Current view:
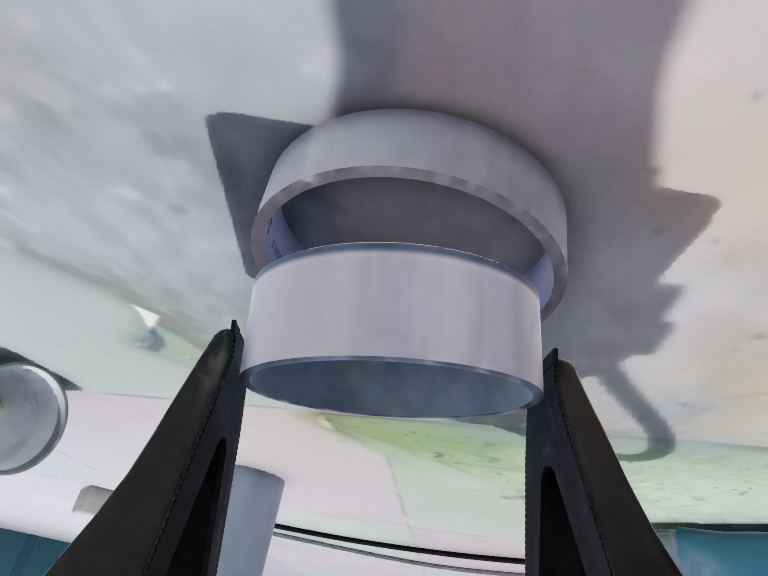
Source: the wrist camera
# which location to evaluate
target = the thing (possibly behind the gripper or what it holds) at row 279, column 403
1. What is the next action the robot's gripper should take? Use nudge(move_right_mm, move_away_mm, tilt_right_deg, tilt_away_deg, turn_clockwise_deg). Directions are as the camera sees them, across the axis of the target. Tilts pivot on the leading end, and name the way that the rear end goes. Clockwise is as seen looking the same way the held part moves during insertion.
nudge(1.0, 5.5, -6, -10, 0)
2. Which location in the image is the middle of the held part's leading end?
(395, 303)
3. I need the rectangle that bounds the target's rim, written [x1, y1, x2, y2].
[261, 178, 551, 346]
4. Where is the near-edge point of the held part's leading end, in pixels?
(408, 242)
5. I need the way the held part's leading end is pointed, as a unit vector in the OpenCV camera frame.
[0.06, -0.93, 0.37]
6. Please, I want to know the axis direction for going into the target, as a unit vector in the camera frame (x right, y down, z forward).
[0.16, -0.84, 0.52]
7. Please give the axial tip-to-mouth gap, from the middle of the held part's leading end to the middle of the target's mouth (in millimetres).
10 mm
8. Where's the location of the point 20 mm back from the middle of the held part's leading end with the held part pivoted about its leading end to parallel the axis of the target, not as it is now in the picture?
(379, 389)
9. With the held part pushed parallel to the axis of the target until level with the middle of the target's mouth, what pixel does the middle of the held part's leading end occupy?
(401, 265)
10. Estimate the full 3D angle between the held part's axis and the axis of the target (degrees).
12°
